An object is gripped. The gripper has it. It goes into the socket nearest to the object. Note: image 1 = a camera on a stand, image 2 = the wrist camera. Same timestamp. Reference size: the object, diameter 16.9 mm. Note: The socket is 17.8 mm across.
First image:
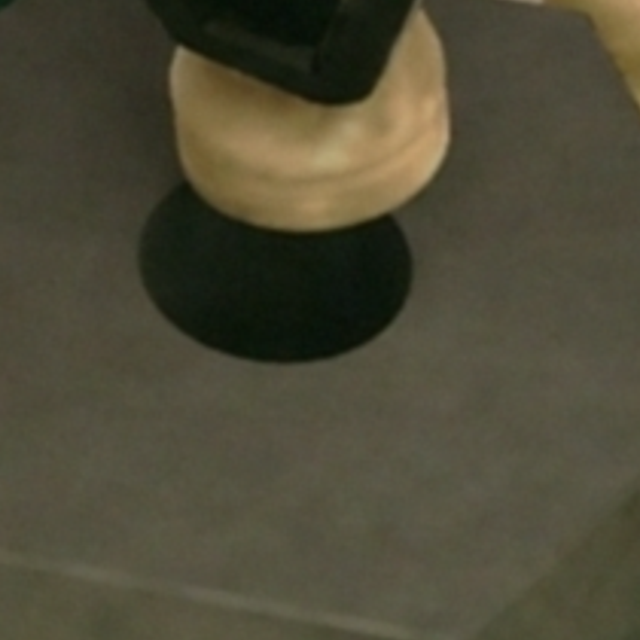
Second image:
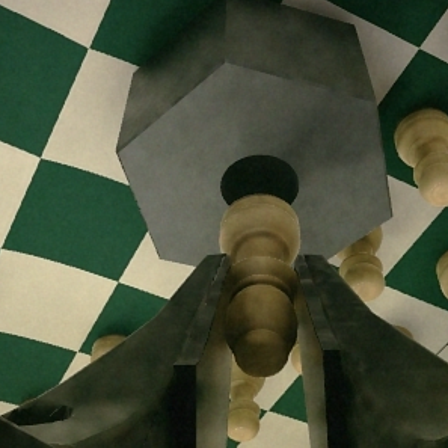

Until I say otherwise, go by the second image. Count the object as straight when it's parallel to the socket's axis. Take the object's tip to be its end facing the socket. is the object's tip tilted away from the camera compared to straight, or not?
yes
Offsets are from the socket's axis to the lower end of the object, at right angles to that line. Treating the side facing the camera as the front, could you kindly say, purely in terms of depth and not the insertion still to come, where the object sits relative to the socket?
Behind it
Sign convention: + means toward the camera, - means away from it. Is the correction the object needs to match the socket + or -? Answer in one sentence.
The correction is +.
